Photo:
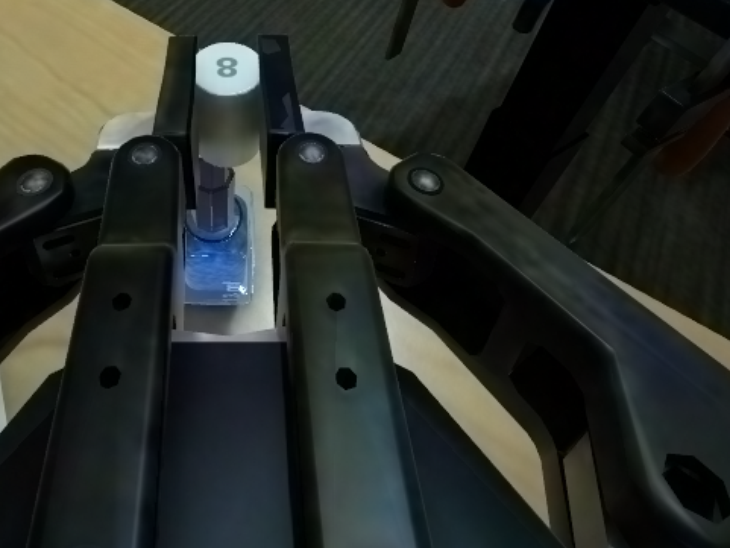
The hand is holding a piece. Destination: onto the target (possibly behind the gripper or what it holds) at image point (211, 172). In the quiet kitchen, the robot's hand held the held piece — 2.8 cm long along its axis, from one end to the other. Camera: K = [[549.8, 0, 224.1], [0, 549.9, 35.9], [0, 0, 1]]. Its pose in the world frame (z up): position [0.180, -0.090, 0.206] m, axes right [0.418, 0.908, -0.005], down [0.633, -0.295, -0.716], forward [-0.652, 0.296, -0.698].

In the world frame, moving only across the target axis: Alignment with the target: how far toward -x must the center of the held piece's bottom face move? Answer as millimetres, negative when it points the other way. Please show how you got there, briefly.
Move to the right ≈ -4.7 mm, along [0.39, 0.92, 0.00]
Move further from the camera ≈ 2.4 mm, along [-0.92, 0.39, 0.00]
x: -4.7 × 0.39 + 2.4 × -0.92 = -4.0 mm
Answer: 4.0

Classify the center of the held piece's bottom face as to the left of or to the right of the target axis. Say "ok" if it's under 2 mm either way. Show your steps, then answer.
Lower end at (227, 138), target at (211, 172)
Gap along the axis ≈ 20.1 mm
Pushed straight on, it lands at (227, 179)
Its miss has a component of 16.2 px to the right
Scale that way ≈ 3.46 px/mm
Offset = 16.2 / 3.46 = 4.7 mm
Answer: Right

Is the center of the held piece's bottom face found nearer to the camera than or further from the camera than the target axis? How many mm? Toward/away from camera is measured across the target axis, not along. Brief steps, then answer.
Lower end at (227, 138), target at (211, 172)
Gap along the axis ≈ 20.1 mm
Pushed straight on, it lands at (227, 179)
Its miss has a component of 7.4 px nearer to the camera
Scale that way ≈ 3.04 px/mm
Offset = 7.4 / 3.04 = 2.4 mm
Answer: Nearer, 2.4 mm

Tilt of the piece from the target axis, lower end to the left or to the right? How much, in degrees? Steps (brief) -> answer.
Lower end at (227, 138)
20 mm back along its center line: (227, 88)
If it were straight, that would be at (227, 89)
The difference has a component of 0.0 px to the right
At about 4.22 px/mm, that's 0.0 / 4.22 = 0.0 mm
Its back end leans asin(0.0 / 20) = 0° that way
Answer: 0 degrees

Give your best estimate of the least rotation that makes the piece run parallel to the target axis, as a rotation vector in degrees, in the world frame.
[0, 1, 0]

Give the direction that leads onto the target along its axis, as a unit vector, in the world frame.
[0.00, 0.00, -1.00]

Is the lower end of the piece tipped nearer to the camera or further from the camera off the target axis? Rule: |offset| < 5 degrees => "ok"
ok

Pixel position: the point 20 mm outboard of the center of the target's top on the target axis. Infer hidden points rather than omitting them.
(209, 132)

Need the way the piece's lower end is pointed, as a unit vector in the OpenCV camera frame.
[0.01, 0.72, 0.69]
